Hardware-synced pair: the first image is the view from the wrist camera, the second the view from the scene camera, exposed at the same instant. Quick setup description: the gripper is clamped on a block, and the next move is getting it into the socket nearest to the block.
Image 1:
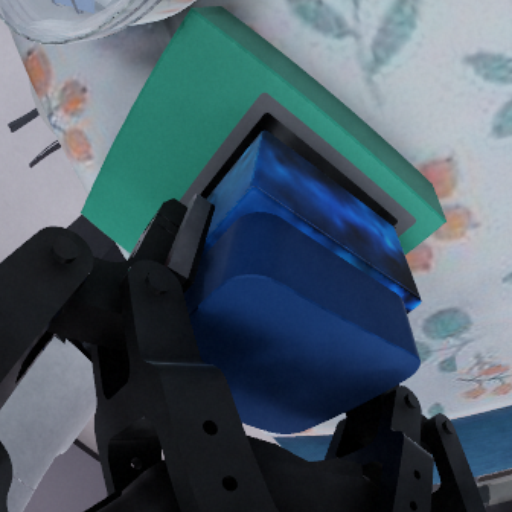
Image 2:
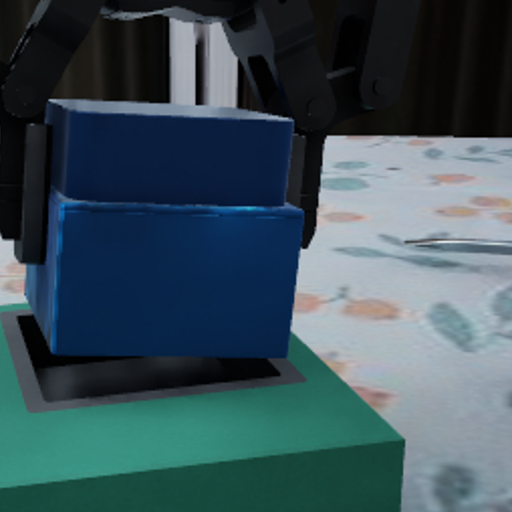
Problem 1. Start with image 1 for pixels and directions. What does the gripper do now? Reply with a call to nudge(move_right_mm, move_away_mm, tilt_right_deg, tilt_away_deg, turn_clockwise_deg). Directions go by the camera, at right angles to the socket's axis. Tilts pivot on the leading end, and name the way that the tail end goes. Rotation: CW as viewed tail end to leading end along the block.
nudge(-0.9, -2.5, -8, 1, -1)
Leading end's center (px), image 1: (279, 239)
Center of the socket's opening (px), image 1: (282, 223)
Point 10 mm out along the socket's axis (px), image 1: (277, 238)
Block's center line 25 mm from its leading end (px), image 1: (277, 285)
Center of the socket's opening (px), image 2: (136, 343)
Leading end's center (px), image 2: (144, 323)
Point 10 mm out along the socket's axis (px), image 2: (135, 311)
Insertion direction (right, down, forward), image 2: [0.07, 0.94, 0.32]
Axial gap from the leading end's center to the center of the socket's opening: 6.8 mm
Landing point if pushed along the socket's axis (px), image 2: (144, 344)
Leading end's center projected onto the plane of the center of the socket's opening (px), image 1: (282, 229)

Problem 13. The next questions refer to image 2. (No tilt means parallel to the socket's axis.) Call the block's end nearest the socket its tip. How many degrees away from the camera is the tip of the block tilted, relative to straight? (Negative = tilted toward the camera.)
-6°
